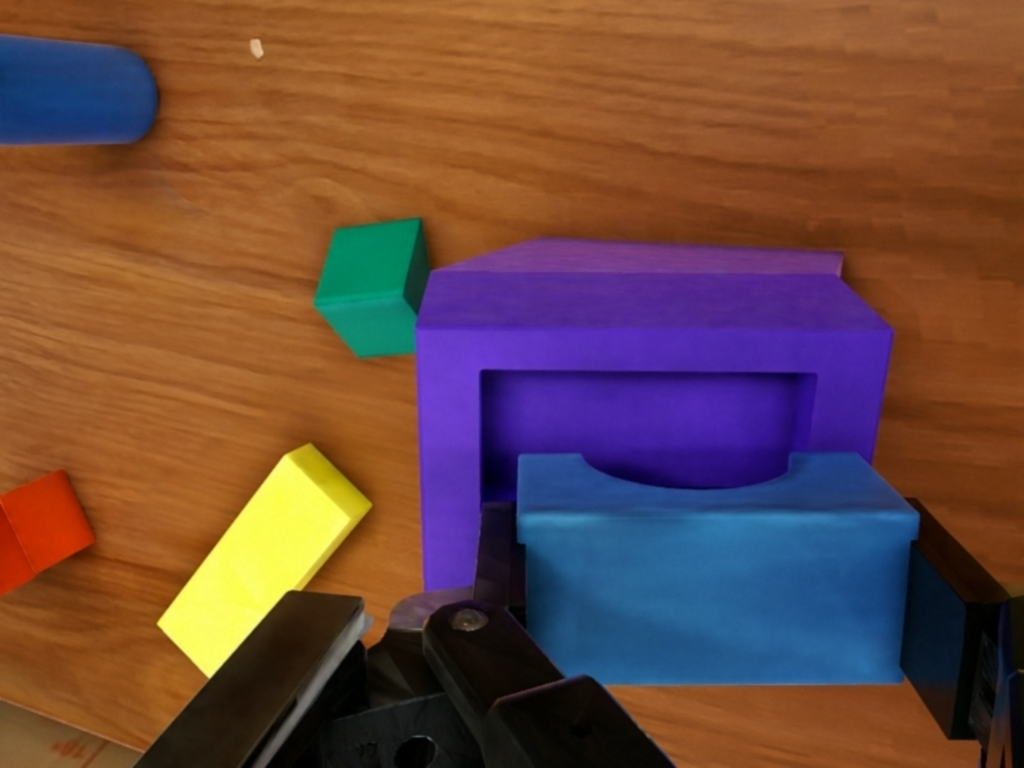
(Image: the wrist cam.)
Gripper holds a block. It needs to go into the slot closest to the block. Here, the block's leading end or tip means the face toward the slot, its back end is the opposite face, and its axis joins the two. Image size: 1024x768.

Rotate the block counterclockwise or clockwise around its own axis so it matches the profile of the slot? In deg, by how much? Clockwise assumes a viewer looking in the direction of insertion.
Clockwise, 1°
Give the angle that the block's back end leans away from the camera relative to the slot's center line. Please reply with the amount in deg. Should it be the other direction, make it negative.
-8
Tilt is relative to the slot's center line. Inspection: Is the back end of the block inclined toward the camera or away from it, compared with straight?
The back end is inclined 8° toward the camera.
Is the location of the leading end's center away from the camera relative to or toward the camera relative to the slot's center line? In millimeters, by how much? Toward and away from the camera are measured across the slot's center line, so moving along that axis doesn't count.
Away, 13 mm
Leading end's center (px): [684, 526]
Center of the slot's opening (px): [643, 445]
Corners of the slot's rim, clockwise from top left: [478, 369], [818, 371], [798, 517], [479, 514]
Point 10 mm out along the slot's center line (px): [650, 470]
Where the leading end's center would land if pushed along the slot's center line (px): [675, 497]
